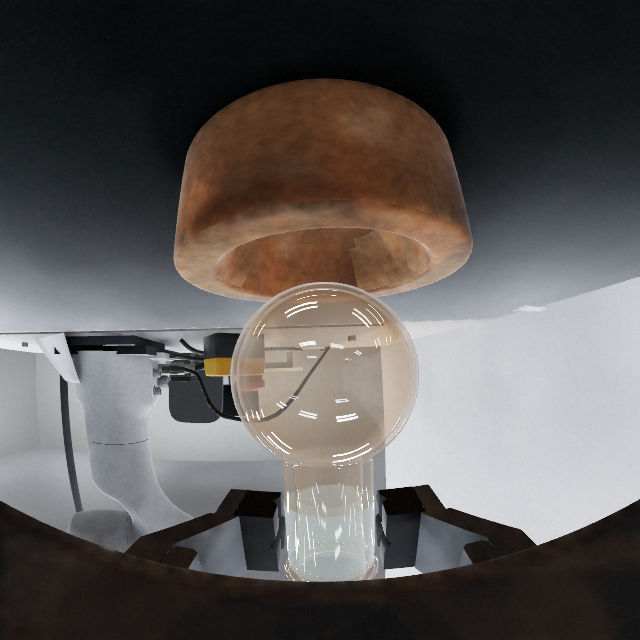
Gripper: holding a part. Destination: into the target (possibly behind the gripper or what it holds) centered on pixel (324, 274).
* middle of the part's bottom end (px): (321, 285)
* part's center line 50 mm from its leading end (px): (327, 471)
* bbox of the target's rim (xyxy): [215, 230, 432, 297]
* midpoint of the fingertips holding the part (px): (330, 510)
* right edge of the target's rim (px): (428, 270)
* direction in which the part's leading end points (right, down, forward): [-0.03, -0.99, 0.17]
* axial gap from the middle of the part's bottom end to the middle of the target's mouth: 2.5 mm
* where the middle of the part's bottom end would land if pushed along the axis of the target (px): (320, 276)
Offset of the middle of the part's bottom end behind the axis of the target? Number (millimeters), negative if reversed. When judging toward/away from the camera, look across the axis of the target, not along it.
2.4
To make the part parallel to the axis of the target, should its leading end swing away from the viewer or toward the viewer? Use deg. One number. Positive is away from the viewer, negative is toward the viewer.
-1
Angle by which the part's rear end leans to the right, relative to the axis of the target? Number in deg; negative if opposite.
-1
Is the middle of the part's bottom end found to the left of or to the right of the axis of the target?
left
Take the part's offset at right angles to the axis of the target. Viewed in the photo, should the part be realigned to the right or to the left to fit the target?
Right
